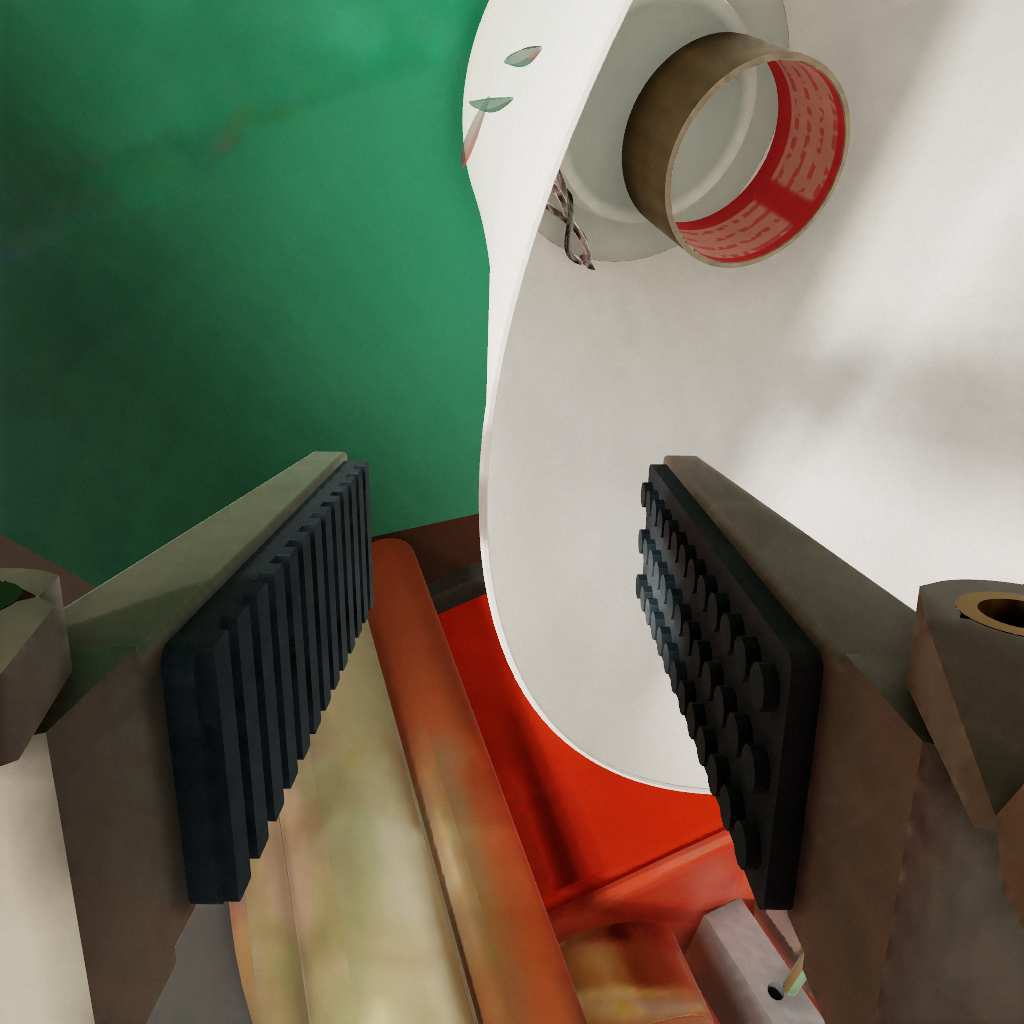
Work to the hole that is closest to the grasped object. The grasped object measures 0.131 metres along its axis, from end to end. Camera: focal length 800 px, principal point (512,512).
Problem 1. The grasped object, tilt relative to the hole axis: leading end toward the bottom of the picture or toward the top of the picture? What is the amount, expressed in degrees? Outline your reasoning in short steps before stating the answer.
Leading end at (789,988)
20 mm back along its center line: (800,971)
If it were straight, that would be at (802,970)
The difference has a component of 1.3 px toward the bottom of the picture
At about 2.46 px/mm, that's 1.3 / 2.46 = 0.5 mm
Its tail end leans asin(0.5 / 20) = 1° that way, so its leading end points toward the top of the picture
Answer: 1 degree up
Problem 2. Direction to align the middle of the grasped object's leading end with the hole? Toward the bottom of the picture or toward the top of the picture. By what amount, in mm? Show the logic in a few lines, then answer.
Leading end at (789,988), hole at (775,991)
Gap along the axis ≈ 7.2 mm
Pushed straight in, it lands at (785,994)
Its miss has a component of 3.0 px toward the bottom of the picture
Scale that way ≈ 2.38 px/mm
Offset = 3.0 / 2.38 = 1.3 mm
Answer: 1.3 mm up
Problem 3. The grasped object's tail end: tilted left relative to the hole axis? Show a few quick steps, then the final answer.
Leading end at (789,988)
20 mm back along its center line: (800,971)
If it were straight, that would be at (802,970)
The difference has a component of 2.3 px left
At about 2.18 px/mm, that's 2.3 / 2.18 = 1.1 mm
Its tail end leans asin(1.1 / 20) = 3° that way, so its leading end points right
Answer: Yes
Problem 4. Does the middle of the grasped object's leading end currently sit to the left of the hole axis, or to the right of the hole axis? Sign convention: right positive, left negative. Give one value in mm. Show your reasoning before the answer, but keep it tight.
Leading end at (789,988), hole at (775,991)
Gap along the axis ≈ 7.2 mm
Pushed straight in, it lands at (785,994)
Its miss has a component of 8.9 px right
Scale that way ≈ 2.08 px/mm
Offset = 8.9 / 2.08 = 4.3 mm
Answer: 4.3
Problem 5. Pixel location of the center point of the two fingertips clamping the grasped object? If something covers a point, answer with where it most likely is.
(872,891)
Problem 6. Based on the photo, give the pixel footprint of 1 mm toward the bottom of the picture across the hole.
2.4
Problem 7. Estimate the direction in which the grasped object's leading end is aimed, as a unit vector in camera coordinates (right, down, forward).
[-0.02, 0.76, 0.65]
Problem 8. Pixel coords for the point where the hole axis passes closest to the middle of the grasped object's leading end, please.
(780,985)
